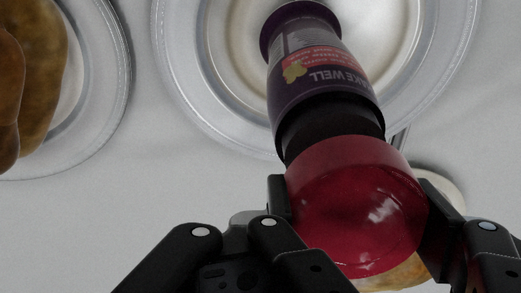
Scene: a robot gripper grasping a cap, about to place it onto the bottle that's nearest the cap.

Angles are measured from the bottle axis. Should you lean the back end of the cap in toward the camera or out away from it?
away

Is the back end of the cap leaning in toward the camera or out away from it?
toward

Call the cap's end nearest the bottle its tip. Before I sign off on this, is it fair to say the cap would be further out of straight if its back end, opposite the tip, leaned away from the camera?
No
